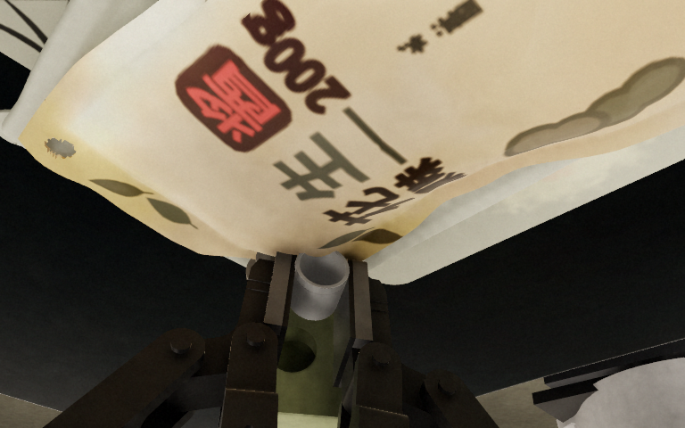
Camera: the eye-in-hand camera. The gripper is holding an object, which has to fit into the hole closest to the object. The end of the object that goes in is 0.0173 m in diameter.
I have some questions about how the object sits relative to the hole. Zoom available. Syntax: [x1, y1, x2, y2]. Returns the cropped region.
[210, 238, 400, 428]
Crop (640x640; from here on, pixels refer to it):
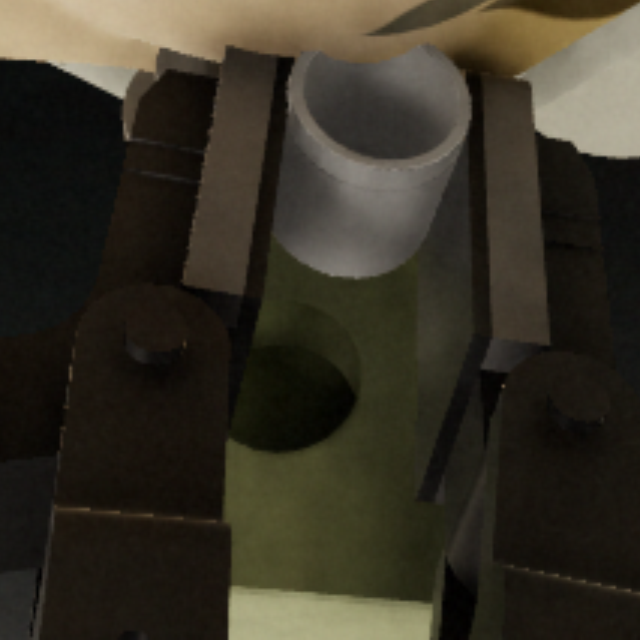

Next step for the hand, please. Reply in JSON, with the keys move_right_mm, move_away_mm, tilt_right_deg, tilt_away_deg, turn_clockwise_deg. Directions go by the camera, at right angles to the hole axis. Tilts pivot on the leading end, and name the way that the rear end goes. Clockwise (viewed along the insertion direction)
{"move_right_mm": -6.1, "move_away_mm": -3.7, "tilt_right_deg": -9, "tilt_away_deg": -6, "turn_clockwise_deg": 0}

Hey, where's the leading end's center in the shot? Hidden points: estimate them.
(344, 210)

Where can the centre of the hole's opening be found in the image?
(280, 374)

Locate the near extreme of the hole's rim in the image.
(276, 452)

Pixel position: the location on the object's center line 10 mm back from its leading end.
(363, 151)

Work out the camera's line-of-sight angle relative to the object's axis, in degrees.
36 degrees

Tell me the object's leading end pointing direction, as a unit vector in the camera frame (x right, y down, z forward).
[-0.22, 0.68, 0.70]

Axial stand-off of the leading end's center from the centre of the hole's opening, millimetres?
30.2 mm

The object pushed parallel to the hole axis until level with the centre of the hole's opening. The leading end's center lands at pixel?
(336, 345)

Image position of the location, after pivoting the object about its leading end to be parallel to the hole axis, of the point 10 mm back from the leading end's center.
(347, 158)

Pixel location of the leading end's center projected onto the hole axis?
(281, 241)
